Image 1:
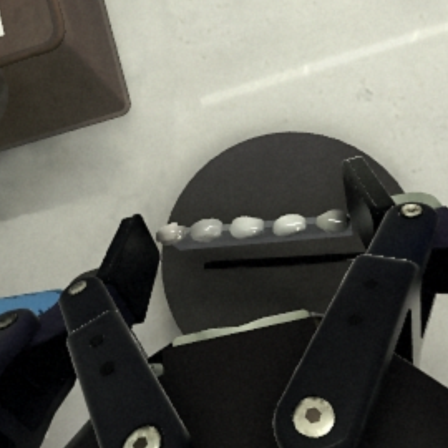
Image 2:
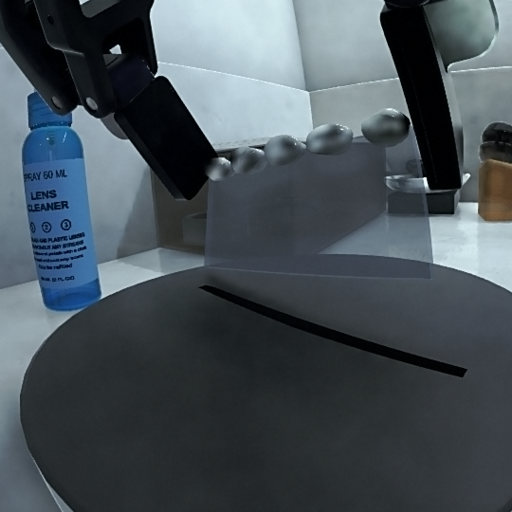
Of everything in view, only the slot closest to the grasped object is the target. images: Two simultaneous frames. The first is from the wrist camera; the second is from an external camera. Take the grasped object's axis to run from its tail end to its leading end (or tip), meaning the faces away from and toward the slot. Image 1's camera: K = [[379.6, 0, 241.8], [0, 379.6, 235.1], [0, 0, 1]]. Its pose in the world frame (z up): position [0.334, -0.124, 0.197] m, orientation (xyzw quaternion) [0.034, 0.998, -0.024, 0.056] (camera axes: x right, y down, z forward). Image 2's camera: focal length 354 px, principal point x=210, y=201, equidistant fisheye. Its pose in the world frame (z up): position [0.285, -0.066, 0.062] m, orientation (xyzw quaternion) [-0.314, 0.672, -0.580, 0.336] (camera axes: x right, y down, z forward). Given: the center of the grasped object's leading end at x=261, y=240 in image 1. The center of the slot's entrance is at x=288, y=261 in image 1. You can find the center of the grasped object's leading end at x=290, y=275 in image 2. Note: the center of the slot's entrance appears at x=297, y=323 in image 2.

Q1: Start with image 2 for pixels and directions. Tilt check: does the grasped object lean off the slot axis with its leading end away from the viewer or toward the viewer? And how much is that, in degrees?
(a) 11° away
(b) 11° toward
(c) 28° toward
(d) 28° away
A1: b

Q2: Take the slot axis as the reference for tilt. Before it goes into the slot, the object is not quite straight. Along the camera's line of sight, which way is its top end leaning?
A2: Away from the camera

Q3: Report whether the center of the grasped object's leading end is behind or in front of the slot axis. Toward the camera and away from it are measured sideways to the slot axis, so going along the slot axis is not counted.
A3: behind

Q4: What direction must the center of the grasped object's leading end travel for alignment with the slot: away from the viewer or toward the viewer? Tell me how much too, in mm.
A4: toward, 14.6 mm

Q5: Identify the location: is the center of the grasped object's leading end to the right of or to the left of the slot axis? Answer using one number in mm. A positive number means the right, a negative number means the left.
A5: -1.6
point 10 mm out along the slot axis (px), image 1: x=288, y=262
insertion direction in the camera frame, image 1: [0.11, 0.04, 0.99]
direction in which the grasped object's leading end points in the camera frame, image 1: [0.24, 0.17, 0.96]
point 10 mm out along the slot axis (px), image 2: x=296, y=281
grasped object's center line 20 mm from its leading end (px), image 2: x=286, y=197
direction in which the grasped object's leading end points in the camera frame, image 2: [0.05, 1.00, -0.08]
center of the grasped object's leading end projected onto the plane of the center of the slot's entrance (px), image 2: x=290, y=298
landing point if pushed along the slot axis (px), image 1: x=262, y=241

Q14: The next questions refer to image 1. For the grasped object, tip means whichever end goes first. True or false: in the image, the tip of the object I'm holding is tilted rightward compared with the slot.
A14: True

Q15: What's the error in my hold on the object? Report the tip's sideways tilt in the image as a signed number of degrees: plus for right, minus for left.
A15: 8°

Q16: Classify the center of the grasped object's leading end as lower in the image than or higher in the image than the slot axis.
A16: higher
